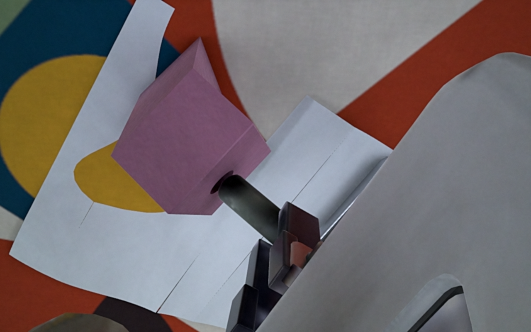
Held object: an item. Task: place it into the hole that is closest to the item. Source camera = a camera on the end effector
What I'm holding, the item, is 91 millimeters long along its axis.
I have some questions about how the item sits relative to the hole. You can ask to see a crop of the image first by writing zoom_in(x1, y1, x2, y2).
zoom_in(180, 150, 280, 250)
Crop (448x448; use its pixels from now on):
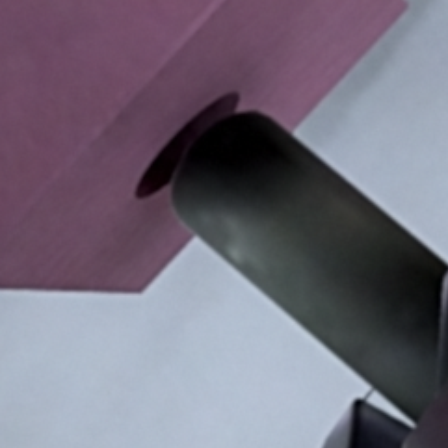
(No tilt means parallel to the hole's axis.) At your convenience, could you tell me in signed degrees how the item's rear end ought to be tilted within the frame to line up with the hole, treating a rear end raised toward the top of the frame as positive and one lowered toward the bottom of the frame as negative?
-3°
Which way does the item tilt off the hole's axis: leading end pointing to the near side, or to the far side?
Far side
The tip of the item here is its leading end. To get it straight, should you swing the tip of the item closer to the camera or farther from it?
closer
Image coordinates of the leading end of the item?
[196, 144]
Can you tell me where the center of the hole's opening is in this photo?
[188, 145]
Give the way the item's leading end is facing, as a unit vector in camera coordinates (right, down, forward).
[-0.75, -0.60, 0.27]
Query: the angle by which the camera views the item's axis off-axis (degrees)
72 degrees
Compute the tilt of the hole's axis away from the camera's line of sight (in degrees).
77 degrees
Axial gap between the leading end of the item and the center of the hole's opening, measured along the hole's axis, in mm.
1.0 mm
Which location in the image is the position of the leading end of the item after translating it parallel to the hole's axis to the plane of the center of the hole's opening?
[190, 138]
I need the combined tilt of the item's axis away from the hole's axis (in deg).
7 degrees
